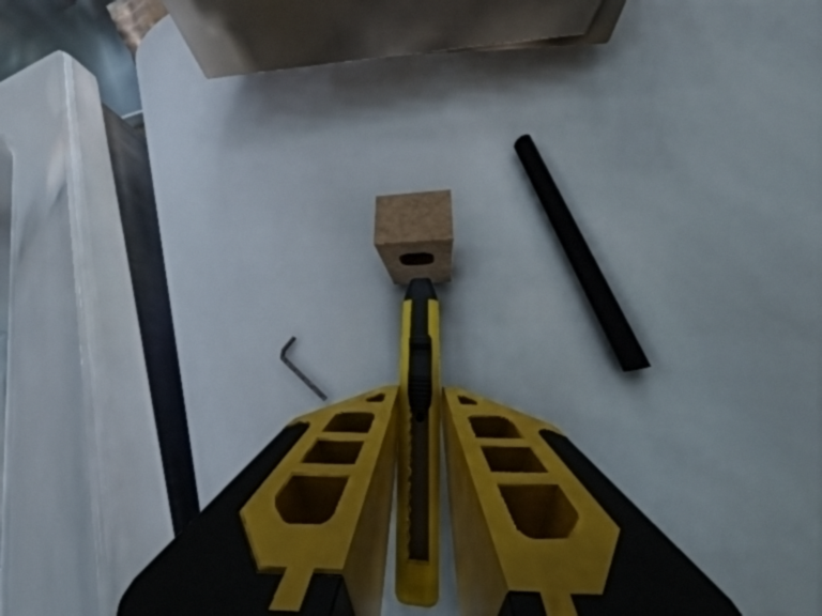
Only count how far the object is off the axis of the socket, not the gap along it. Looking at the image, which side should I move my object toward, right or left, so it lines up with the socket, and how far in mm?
Left, 1.9 mm
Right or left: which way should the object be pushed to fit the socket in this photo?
It should be pushed to the left.
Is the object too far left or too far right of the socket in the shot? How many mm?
Right, 1.9 mm
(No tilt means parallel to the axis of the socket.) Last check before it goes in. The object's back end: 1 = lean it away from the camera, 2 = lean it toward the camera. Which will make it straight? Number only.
1
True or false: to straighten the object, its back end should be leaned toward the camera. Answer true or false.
false
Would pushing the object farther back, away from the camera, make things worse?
No
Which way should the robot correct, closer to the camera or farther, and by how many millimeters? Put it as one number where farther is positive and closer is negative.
+2.8 mm
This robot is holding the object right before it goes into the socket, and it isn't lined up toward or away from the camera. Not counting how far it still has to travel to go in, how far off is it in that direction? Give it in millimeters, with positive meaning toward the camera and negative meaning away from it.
+2.8 mm
